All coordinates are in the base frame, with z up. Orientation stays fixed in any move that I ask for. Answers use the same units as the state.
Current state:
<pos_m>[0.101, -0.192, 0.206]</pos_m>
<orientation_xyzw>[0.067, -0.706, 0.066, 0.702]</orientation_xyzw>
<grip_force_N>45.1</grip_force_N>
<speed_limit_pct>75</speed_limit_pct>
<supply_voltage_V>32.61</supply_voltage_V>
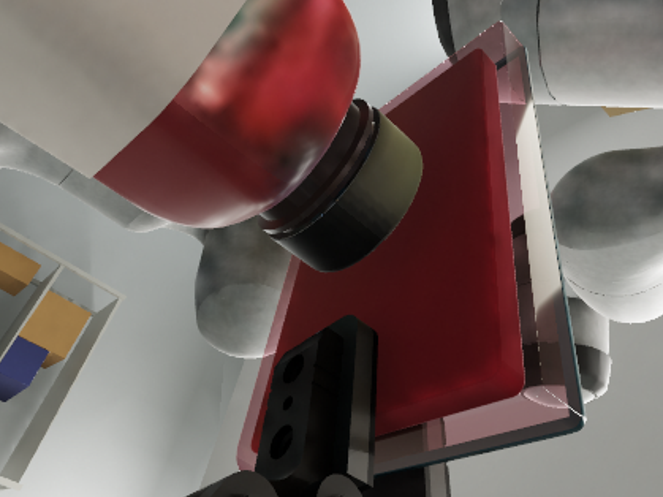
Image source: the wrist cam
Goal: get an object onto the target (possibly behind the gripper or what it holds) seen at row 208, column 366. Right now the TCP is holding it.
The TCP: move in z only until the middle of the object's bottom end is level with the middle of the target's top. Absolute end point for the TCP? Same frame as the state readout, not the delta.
[0.101, -0.192, 0.199]

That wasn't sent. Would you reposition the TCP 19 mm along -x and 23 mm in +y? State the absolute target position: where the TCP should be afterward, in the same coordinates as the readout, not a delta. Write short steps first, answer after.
Now at [0.101, -0.192, 0.206]
Move by [-0.019, 0.023, 0.000]
x: 0.101 - 0.019 = 0.082
y: -0.192 + 0.023 = -0.169
z: 0.206 + 0.000 = 0.206
Answer: [0.082, -0.169, 0.206]
